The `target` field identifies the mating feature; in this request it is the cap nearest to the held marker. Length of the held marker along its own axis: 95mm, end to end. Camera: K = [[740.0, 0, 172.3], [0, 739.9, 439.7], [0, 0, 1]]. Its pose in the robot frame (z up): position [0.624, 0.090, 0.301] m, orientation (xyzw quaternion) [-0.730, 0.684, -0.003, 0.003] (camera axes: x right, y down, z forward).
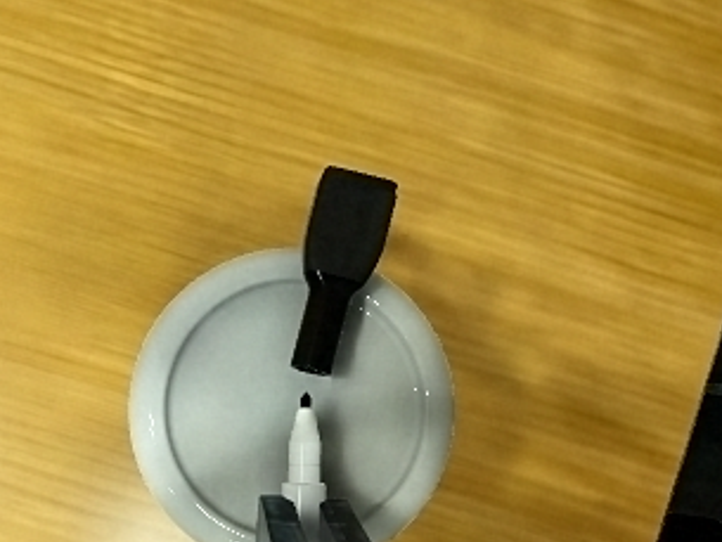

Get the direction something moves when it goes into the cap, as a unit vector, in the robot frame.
[0.98, -0.18, 0.01]
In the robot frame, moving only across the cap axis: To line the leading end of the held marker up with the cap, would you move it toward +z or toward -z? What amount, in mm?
Hard to tell from this view: probably between 8.0 mm -z and 4.0 mm +z. A closer look or another angle would help.
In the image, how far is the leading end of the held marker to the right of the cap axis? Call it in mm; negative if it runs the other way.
+0.2
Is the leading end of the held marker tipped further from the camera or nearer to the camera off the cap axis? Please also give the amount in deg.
0°
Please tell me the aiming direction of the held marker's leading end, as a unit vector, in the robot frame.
[1.00, 0.03, -0.03]
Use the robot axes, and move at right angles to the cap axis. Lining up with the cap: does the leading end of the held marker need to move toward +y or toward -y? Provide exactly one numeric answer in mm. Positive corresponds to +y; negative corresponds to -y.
-0.5
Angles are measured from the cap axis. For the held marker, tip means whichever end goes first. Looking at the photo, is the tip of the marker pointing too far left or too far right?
It's pointing too far left.
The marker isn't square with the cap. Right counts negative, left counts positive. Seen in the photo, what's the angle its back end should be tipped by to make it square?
13°
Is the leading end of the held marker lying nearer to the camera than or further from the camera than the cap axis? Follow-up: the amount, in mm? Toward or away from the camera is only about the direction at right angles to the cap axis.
Can't tell exactly from this view: somewhere between 16.0 mm nearer and 2.0 mm further. I'd look again from closer, or from another side.
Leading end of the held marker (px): (306, 391)
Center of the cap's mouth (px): (310, 371)
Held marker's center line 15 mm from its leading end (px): (304, 456)
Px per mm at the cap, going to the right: 4.3
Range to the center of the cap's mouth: 17.8 cm
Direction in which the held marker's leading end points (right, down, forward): [0.03, -1.00, 0.04]
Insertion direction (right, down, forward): [0.25, -0.97, 0.00]
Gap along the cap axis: 5.3 mm
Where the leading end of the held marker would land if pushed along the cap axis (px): (311, 368)
